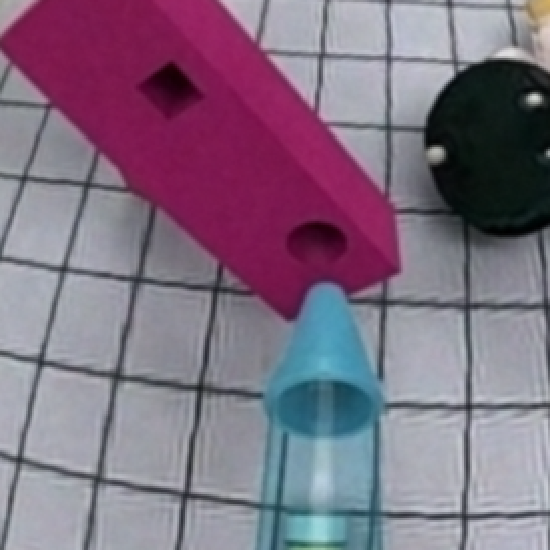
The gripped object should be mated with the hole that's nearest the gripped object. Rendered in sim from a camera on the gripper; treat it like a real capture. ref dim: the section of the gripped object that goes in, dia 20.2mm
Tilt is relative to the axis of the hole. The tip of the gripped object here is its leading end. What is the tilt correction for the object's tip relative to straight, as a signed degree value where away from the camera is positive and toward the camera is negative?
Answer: -5.1°

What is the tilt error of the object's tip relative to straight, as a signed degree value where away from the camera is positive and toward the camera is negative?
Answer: +5.1°

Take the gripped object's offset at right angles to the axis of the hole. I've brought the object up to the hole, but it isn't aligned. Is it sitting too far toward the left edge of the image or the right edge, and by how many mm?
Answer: The right edge, 3.4 mm

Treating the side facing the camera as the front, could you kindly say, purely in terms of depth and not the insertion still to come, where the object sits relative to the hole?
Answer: Behind it

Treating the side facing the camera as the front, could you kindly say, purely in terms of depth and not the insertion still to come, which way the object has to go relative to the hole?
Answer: Toward the front

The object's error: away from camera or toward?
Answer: Away from the camera.
